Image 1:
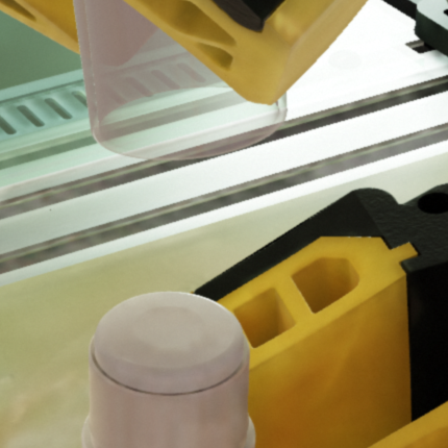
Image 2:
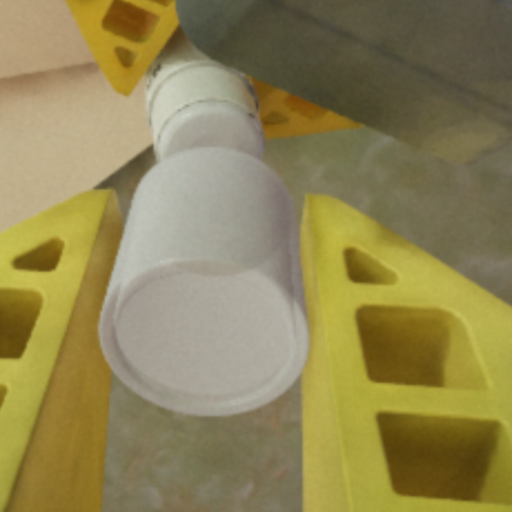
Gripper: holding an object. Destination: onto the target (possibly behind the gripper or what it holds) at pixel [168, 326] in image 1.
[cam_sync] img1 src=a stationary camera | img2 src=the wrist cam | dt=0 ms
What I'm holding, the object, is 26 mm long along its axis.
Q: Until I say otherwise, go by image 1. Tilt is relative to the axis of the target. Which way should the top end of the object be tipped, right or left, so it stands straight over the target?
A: It should be tipped right.
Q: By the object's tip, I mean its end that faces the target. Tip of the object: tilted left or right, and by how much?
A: Right by 5°
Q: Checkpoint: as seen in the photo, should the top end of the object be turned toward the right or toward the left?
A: right
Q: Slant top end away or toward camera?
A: toward
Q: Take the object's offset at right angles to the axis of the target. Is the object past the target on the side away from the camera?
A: Yes
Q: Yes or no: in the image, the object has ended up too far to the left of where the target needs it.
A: No
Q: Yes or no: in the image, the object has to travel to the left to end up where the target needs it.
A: Yes
